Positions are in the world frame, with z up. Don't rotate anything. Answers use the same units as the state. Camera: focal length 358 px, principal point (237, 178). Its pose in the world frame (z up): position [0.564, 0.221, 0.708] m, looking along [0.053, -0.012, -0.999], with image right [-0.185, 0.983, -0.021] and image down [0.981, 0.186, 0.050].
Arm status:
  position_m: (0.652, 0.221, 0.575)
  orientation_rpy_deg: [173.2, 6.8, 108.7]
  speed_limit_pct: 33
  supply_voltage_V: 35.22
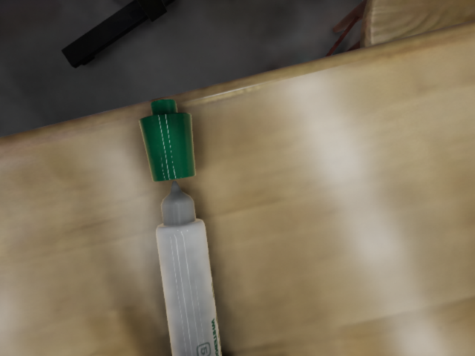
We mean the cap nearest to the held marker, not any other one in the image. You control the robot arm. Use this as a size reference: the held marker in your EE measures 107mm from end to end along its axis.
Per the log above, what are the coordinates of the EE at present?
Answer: (0.652, 0.221, 0.575)
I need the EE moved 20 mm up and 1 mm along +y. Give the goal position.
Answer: (0.652, 0.222, 0.595)
